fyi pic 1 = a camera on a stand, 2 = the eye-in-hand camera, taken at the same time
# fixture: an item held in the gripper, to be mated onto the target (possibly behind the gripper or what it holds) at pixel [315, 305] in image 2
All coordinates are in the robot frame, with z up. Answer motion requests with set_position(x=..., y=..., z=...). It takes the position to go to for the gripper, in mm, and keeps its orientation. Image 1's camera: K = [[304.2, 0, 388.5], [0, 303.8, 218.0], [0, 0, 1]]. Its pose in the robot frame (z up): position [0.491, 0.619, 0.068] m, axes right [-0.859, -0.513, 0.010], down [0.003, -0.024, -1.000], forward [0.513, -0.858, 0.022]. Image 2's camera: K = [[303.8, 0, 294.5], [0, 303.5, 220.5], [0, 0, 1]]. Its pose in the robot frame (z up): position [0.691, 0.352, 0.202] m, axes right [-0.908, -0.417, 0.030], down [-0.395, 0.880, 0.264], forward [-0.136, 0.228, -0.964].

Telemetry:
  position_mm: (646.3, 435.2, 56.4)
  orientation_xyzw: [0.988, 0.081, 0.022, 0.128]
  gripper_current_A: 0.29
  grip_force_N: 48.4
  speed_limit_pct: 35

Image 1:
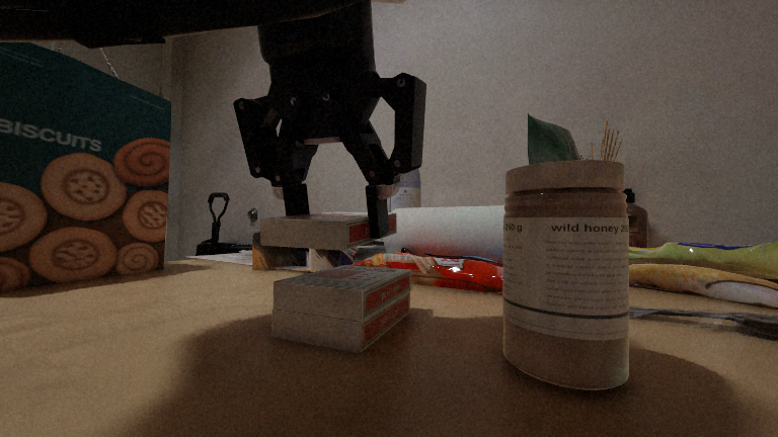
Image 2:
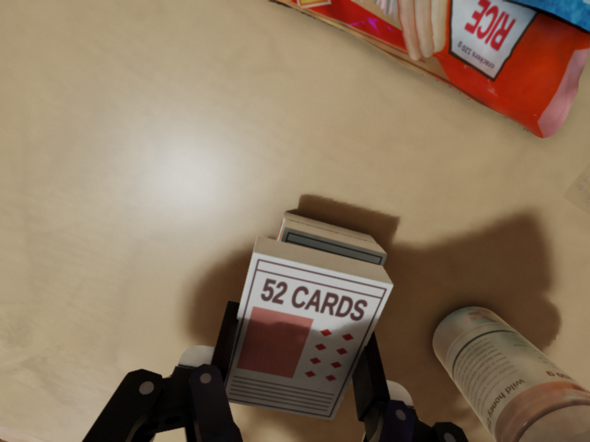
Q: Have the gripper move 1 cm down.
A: set_position(x=646.3, y=435.2, z=46.4)
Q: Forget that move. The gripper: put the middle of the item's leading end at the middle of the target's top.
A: set_position(x=632.7, y=435.0, z=30.1)
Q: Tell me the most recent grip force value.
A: 48.4 N
